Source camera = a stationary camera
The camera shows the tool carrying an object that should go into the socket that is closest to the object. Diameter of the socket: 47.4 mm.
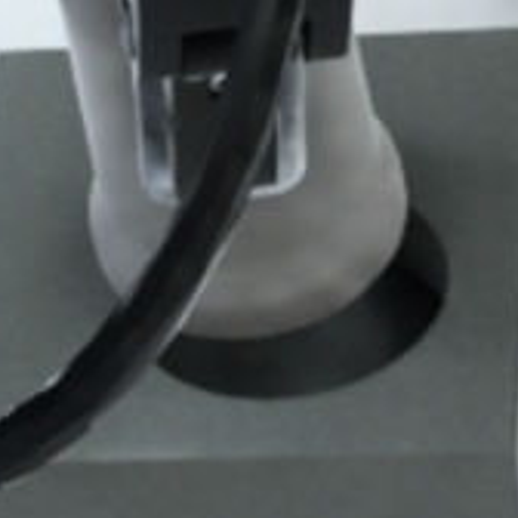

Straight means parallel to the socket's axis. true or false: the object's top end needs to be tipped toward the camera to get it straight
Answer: false
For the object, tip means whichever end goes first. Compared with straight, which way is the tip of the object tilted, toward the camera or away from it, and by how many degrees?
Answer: Away from the camera, 6°
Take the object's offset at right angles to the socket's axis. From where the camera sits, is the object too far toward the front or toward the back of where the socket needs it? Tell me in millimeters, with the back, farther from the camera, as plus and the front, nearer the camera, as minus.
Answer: +9 mm
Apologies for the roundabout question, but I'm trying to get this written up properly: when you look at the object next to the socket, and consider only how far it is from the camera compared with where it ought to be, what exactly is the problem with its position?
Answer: It's too far from the camera
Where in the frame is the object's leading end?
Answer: (251, 224)
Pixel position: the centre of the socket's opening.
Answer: (286, 285)
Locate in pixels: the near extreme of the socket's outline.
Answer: (307, 396)
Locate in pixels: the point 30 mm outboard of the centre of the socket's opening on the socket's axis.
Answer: (258, 126)
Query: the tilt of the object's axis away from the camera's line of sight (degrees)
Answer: 44°
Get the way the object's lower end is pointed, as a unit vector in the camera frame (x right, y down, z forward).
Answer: [0.16, 0.62, 0.76]
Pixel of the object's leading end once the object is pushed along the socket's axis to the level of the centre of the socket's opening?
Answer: (256, 250)
